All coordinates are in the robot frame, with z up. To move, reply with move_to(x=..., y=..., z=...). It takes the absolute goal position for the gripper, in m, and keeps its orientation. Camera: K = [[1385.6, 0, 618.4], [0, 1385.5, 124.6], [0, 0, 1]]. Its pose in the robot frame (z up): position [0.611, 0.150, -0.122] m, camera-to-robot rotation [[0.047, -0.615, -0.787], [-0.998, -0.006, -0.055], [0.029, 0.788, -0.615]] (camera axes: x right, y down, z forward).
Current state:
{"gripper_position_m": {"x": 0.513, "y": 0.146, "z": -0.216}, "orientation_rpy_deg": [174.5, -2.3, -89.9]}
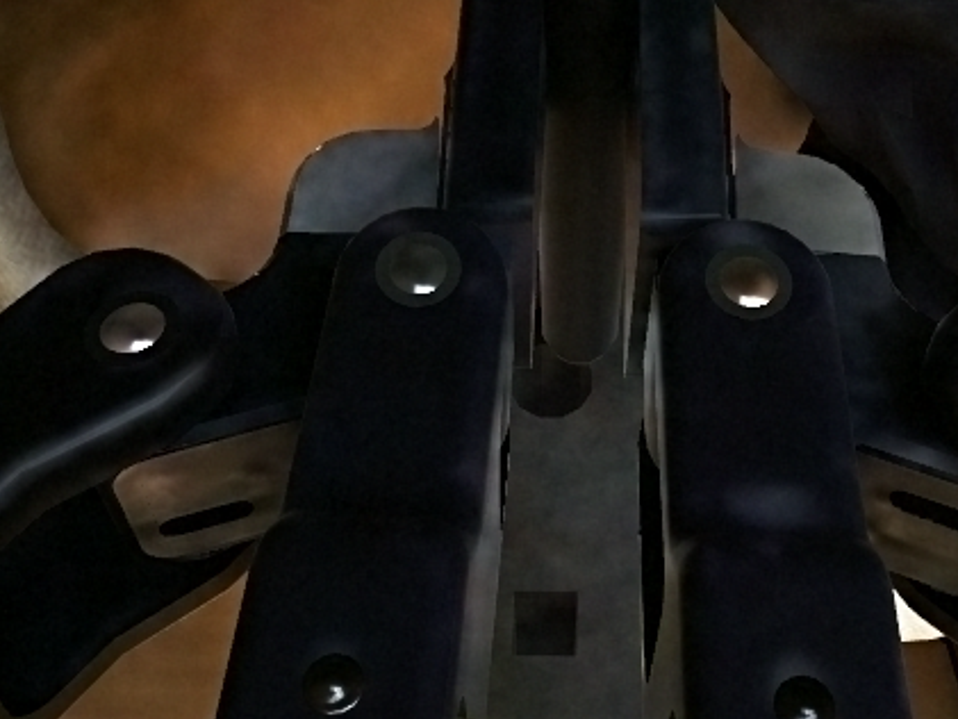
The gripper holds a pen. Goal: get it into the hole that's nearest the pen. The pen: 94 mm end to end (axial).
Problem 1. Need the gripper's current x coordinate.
0.513
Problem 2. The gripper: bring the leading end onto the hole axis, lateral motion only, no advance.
move_to(x=0.513, y=0.150, z=-0.214)
